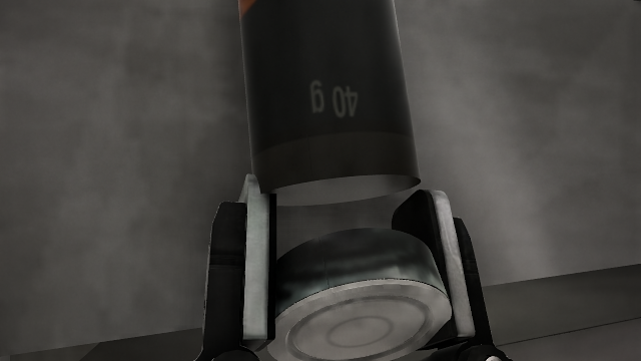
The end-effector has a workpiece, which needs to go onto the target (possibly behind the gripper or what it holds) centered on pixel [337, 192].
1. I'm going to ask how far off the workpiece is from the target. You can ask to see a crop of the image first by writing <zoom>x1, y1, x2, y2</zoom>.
<zoom>230, 91, 500, 361</zoom>
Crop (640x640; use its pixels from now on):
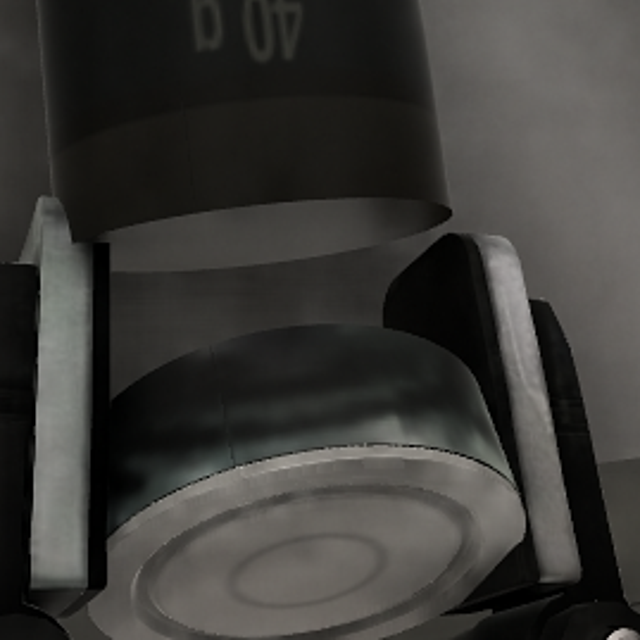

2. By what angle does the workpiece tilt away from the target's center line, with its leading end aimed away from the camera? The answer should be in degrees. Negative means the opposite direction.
+33

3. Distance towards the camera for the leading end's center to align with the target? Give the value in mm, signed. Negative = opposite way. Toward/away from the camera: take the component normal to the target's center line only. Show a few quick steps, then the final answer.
Leading end at (281, 450), target at (255, 241)
Gap along the axis ≈ 21.1 mm
Pushed straight on, it lands at (257, 240)
Its miss has a component of 0.3 px towards the camera
Scale that way ≈ 1.42 px/mm
Offset = 0.3 / 1.42 = 0.2 mm
So: -0.2

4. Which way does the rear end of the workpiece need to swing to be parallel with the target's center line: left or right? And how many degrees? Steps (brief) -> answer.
Leading end at (281, 450)
10 mm back along its center line: (301, 544)
If it were straight, that would be at (293, 555)
The difference has a component of 8.9 px right
At about 10.54 px/mm, that's 8.9 / 10.54 = 0.8 mm
Its rear end leans asin(0.8 / 10) = 5° that way, so its leading end points left
So: left, 5 degrees

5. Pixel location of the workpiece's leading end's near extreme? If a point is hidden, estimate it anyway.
(255, 332)

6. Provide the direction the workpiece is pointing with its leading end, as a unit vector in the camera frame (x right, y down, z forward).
[-0.14, -0.72, 0.68]

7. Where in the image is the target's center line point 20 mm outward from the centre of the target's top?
(277, 438)
